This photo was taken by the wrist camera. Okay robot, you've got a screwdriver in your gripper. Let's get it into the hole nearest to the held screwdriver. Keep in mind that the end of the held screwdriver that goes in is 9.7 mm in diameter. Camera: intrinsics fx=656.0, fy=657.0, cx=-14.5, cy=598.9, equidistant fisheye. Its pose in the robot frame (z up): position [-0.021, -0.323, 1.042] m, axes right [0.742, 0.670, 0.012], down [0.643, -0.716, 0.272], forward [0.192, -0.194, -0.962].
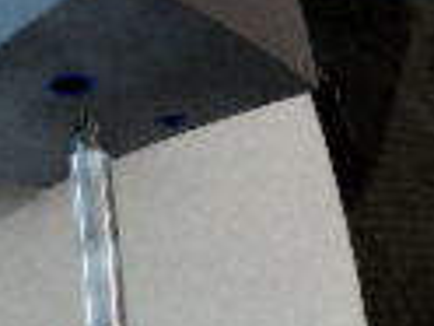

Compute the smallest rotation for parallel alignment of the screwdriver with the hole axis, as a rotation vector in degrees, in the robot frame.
[0, 0, 0]

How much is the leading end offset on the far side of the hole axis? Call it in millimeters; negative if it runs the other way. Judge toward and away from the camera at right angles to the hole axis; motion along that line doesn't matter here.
1.9

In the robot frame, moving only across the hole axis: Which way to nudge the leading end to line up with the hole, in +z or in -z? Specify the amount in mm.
+z, 1.5 mm

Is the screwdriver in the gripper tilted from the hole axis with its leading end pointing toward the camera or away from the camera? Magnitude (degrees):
0°

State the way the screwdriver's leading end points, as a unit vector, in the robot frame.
[-0.72, 0.69, 0.00]
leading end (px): (84, 112)
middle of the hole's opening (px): (72, 85)
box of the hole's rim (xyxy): [50, 75, 94, 94]
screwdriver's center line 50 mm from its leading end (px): (104, 306)
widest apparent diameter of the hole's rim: 44 px
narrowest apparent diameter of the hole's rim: 19 px
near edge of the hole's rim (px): (71, 75)
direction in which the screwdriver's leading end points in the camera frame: [-0.08, -0.96, -0.28]
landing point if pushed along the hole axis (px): (81, 87)
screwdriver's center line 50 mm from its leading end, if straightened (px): (103, 305)
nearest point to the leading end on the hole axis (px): (75, 110)
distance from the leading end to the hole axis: 2.7 mm
